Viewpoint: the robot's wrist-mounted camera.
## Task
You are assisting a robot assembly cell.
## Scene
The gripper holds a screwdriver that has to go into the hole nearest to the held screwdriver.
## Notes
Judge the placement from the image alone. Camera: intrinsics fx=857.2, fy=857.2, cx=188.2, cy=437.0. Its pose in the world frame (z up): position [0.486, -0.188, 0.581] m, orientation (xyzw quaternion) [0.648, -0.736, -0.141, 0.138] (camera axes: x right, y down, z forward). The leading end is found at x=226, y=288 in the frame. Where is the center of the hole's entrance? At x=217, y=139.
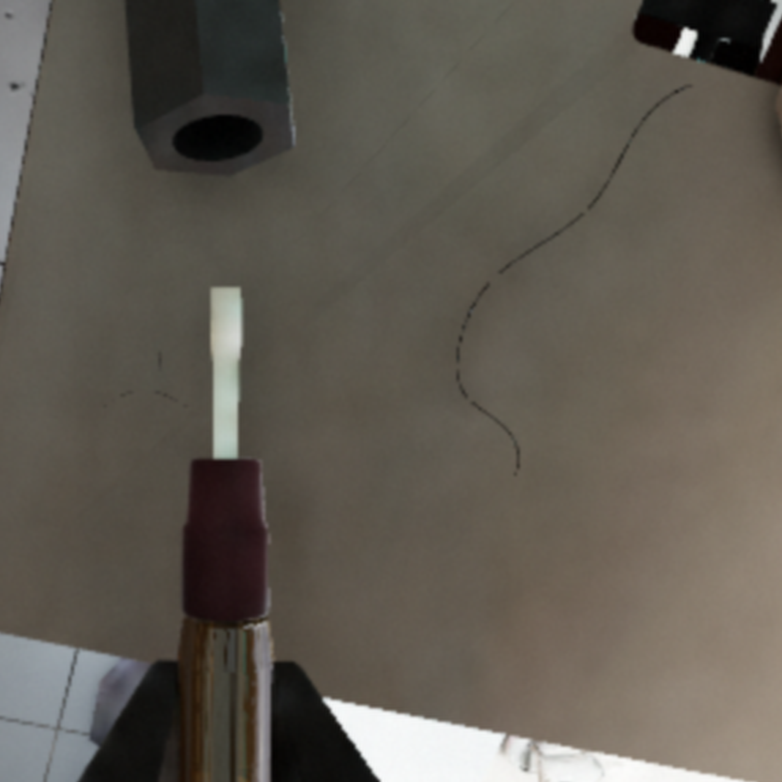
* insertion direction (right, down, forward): [-0.08, -0.98, 0.16]
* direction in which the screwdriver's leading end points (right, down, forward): [0.00, -1.00, 0.03]
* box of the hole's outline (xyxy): [172, 114, 263, 161]
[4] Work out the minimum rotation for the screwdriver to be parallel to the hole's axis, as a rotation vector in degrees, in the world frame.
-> [3, 7, 4]
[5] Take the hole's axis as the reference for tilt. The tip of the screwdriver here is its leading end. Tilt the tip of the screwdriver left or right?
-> Left
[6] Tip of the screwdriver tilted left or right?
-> Right
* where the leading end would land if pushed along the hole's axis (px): x=212, y=137
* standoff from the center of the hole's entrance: 21 mm
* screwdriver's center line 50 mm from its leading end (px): x=224, y=677
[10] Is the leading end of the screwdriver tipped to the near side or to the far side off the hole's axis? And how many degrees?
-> near side, 7°
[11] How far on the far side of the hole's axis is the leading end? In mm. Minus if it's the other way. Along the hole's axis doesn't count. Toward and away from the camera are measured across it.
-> 0
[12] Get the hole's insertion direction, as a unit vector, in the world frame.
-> [0.85, -0.04, -0.53]
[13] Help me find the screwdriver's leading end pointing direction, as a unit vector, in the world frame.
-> [0.90, -0.12, -0.42]
